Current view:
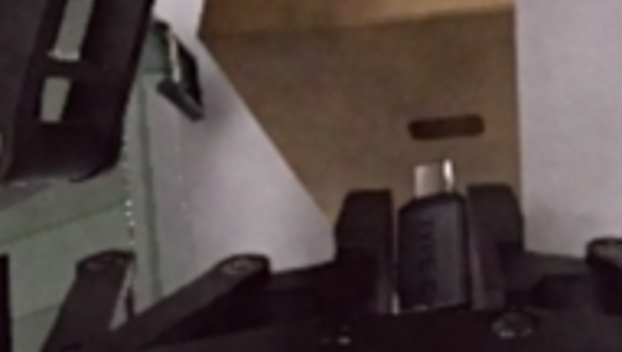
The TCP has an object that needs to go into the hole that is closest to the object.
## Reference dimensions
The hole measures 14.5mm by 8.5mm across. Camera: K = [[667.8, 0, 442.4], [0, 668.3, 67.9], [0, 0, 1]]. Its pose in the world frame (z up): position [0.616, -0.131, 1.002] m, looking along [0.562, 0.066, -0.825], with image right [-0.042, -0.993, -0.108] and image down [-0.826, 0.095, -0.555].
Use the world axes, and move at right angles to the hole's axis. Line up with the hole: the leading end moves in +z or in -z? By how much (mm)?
-z, 1 mm

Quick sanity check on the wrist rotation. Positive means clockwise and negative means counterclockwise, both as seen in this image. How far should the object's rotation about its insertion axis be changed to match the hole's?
19°

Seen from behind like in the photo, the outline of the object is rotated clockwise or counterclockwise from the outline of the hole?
counterclockwise

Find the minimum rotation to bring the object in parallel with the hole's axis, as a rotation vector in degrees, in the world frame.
[0, 0, 0]

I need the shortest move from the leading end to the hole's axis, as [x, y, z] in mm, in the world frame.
[0.0, -2.6, -0.9]

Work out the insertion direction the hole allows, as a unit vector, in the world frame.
[1.00, 0.00, 0.00]
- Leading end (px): (433, 164)
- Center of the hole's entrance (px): (446, 128)
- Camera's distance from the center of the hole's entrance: 12.7 cm
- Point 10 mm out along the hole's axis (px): (448, 176)
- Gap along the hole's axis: 8 mm
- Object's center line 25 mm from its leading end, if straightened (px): (438, 305)
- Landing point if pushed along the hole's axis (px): (432, 127)
